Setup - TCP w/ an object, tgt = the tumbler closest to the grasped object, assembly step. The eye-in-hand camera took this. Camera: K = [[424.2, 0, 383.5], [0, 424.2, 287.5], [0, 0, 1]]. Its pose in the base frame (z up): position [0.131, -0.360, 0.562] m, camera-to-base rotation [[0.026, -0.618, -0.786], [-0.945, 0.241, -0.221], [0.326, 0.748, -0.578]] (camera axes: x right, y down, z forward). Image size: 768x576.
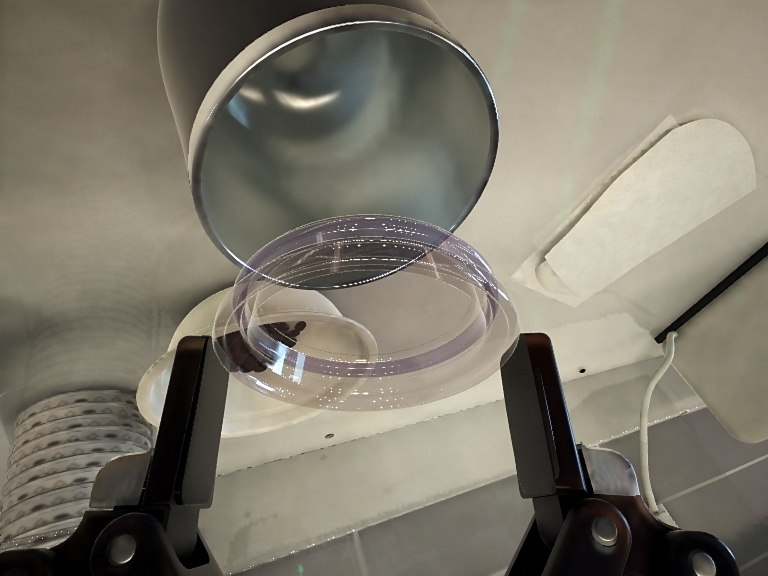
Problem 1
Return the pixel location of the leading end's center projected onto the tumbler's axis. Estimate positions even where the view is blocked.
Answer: [378, 229]

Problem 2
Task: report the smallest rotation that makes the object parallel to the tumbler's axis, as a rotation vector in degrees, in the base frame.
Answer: [16, 1, 0]

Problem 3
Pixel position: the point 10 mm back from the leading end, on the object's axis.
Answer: [368, 332]

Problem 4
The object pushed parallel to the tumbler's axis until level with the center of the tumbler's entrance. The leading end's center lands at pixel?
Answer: [352, 265]

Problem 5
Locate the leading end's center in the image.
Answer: [367, 302]

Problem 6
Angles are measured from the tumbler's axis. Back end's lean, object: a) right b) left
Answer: b

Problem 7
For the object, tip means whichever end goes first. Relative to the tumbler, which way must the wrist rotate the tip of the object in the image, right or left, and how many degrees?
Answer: Left, 16 degrees

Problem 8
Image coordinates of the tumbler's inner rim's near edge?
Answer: [304, 42]

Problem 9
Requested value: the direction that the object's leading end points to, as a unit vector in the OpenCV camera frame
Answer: [-0.05, -0.80, 0.60]

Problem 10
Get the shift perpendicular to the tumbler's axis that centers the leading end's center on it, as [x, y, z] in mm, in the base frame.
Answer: [28.2, -2.8, 0.0]

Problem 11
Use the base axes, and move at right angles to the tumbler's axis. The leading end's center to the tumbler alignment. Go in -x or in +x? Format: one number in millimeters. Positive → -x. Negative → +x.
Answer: -28.2

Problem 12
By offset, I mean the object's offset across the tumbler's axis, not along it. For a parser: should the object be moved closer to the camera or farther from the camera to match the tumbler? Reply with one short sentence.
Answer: It should be moved closer to the camera.

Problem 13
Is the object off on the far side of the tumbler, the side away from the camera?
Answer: Yes
